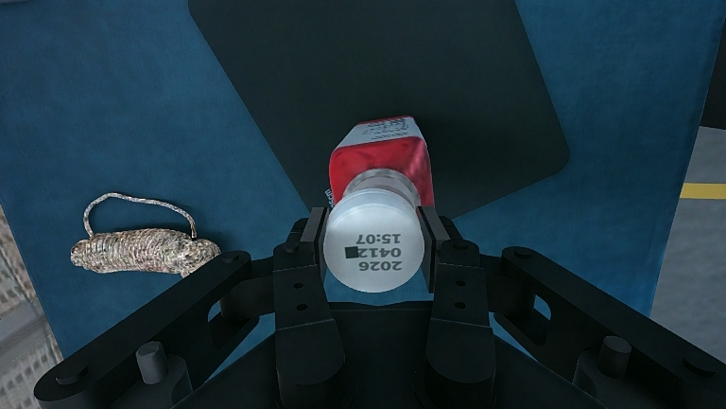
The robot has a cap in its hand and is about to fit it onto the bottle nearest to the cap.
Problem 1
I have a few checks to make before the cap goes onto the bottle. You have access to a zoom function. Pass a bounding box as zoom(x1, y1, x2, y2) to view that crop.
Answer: zoom(310, 170, 450, 310)
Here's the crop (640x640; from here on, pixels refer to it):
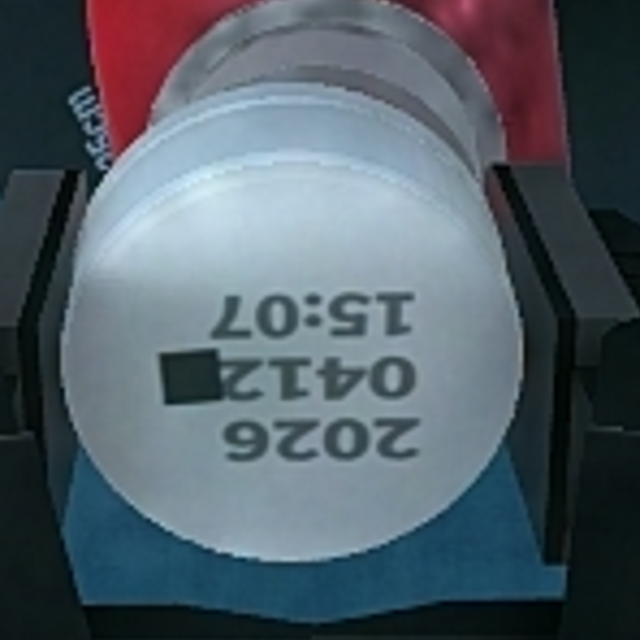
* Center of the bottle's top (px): (317, 227)
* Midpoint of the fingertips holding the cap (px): (287, 280)
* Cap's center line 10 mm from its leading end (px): (290, 335)
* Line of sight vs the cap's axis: 27.0°
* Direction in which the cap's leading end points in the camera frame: [0.00, -0.38, 0.92]
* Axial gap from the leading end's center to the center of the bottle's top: 12 mm
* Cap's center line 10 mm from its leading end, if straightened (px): (279, 329)
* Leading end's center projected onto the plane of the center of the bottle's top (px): (295, 234)
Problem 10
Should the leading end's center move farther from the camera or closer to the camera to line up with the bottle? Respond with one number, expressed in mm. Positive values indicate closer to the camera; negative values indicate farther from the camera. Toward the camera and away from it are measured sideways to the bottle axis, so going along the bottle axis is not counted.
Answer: 1
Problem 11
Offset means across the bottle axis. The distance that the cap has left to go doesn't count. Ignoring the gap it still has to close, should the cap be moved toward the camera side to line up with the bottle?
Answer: Yes
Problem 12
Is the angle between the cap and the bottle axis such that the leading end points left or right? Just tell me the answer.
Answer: Left
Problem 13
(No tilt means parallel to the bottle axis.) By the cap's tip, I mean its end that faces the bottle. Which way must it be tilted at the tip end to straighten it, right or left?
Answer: right
